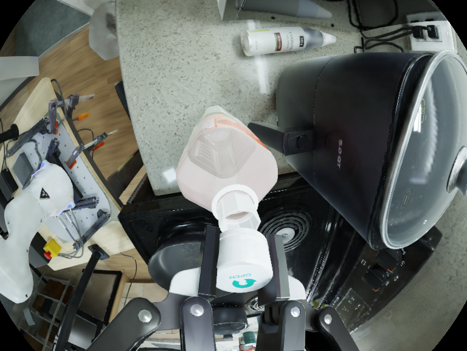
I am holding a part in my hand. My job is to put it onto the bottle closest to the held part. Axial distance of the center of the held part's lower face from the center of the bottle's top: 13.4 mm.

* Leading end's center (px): x=239, y=247
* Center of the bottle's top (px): x=240, y=225
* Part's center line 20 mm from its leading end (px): x=243, y=277
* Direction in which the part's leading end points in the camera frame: [-0.05, -0.45, 0.89]
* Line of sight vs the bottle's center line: 42°
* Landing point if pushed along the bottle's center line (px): x=236, y=231
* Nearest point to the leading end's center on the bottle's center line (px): x=244, y=241
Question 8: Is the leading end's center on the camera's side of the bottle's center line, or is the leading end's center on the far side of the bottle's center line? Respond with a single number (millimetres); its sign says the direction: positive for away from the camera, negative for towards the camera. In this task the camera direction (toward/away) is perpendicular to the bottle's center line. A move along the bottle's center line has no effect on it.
+4.2
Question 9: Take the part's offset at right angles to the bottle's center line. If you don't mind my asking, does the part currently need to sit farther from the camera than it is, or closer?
closer
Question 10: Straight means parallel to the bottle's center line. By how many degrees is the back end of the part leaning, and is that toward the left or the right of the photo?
4°, toward the left.
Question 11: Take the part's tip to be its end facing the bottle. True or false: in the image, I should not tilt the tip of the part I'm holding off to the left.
False
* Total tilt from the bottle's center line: 4°
